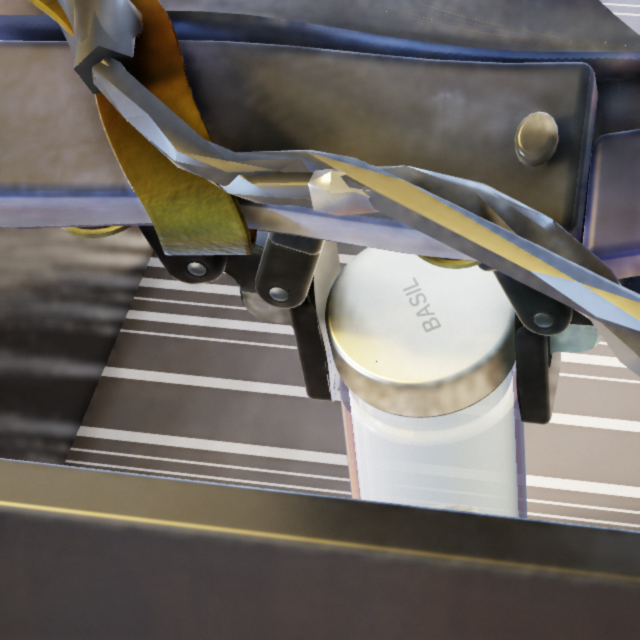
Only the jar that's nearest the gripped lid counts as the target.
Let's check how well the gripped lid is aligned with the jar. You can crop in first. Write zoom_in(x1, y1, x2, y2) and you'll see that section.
zoom_in(260, 150, 630, 520)
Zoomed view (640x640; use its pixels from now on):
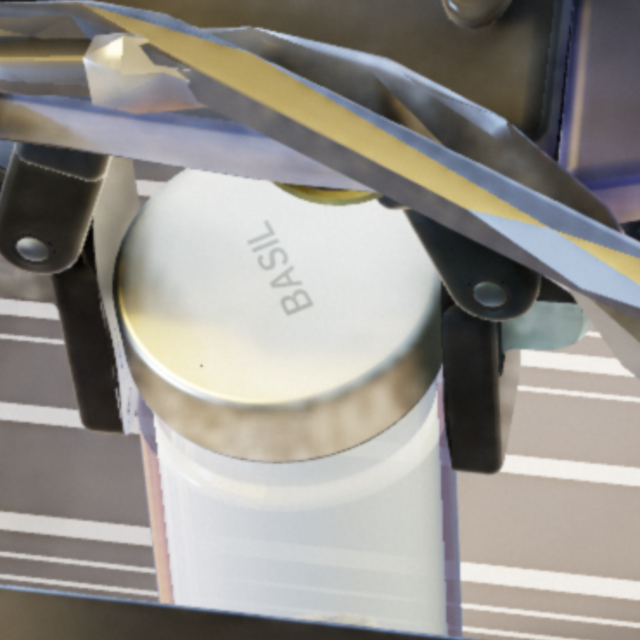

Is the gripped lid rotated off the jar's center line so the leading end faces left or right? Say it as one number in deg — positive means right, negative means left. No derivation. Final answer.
3.2

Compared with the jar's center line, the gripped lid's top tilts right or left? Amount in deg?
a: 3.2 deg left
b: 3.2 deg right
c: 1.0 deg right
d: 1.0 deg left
a

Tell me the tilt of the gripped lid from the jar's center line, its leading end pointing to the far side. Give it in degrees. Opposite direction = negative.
10.8

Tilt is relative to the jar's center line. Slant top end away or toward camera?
away

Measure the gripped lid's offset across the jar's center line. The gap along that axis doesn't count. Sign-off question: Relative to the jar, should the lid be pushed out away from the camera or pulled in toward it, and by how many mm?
Out away from the camera, 1.8 mm

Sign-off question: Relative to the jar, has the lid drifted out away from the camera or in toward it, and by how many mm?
In toward the camera, 1.8 mm
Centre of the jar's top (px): [293, 384]
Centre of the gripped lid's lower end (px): [287, 327]
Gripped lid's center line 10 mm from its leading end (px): [280, 284]
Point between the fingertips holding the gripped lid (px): [301, 415]
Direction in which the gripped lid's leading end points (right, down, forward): [0.14, 0.58, 0.80]
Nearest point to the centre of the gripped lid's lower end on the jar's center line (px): [288, 318]
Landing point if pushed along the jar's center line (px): [292, 394]
